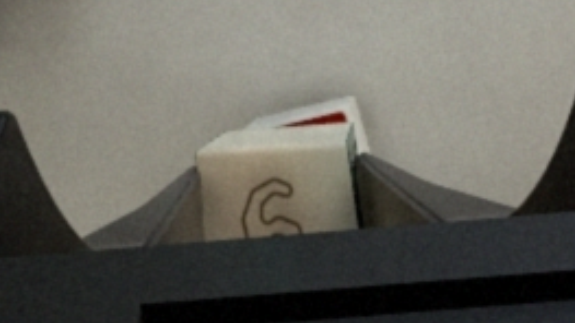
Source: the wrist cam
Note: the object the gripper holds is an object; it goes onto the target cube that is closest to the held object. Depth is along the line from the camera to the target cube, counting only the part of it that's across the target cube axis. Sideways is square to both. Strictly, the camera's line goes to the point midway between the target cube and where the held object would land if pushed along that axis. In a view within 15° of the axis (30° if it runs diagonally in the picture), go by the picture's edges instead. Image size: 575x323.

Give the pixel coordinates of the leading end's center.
(297, 196)
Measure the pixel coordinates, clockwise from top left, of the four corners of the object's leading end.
(226, 130), (354, 120), (375, 269), (239, 274)
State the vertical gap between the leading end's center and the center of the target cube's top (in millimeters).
8.0
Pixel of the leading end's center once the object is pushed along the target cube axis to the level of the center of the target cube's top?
(302, 188)
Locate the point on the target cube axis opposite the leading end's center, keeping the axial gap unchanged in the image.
(297, 199)
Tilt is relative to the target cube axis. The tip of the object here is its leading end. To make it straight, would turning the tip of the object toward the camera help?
Yes
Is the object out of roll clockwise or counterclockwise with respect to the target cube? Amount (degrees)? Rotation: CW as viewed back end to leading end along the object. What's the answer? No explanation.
8° clockwise
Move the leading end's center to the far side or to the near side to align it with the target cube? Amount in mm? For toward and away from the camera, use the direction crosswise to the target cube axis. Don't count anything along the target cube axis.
0.5 mm to the far side
